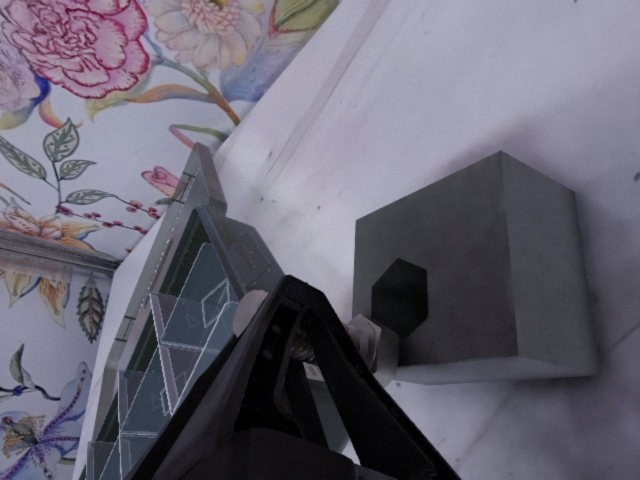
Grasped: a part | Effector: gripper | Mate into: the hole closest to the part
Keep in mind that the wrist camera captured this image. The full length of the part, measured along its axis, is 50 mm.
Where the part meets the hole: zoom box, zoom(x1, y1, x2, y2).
zoom(210, 150, 540, 480)
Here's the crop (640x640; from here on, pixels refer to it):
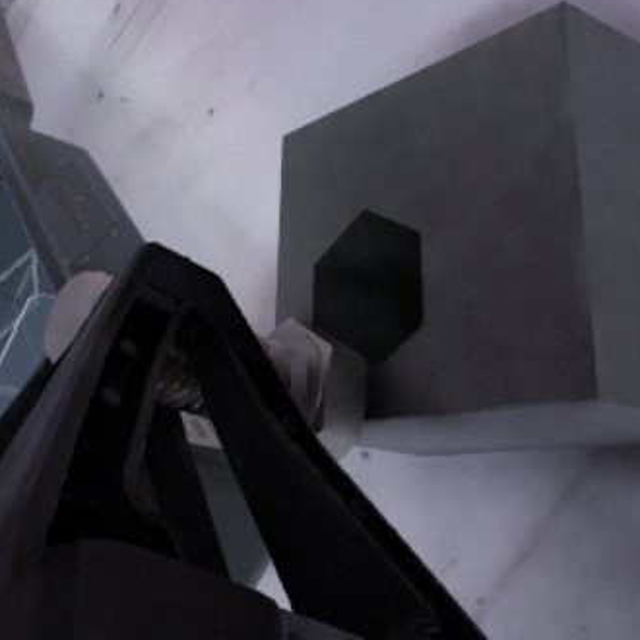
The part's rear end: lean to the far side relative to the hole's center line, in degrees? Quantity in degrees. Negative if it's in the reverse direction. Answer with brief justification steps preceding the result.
If it were straight, the part would be seen about 50° from end-on
It's seen about 50° from end-on
Its rear end leans 50 - 50 = 0°
=> 0
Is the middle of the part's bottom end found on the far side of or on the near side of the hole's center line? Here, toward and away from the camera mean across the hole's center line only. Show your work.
Leading end at [318, 407], hole at [363, 292]
Gap along the axis ≈ 2.6 mm
Pushed straight in, it lands at [330, 409]
Its miss has a component of 10.6 px to the far side
Scale that way ≈ 3.87 px/mm
Offset = 10.6 / 3.87 = 2.7 mm
=> far side
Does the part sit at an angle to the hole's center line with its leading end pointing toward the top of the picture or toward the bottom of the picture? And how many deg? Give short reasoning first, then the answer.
Leading end at [318, 407]
50 mm back along its center line: [68, 316]
If it were straight, that would be at [55, 360]
The difference has a component of 45.4 px toward the top of the picture
At about 7.03 px/mm, that's 45.4 / 7.03 = 6.5 mm
Its rear end leans asin(6.5 / 50) = 7° that way, so its leading end points toward the bottom of the picture
=> 7° down
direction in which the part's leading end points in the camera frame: [0.78, 0.38, 0.49]
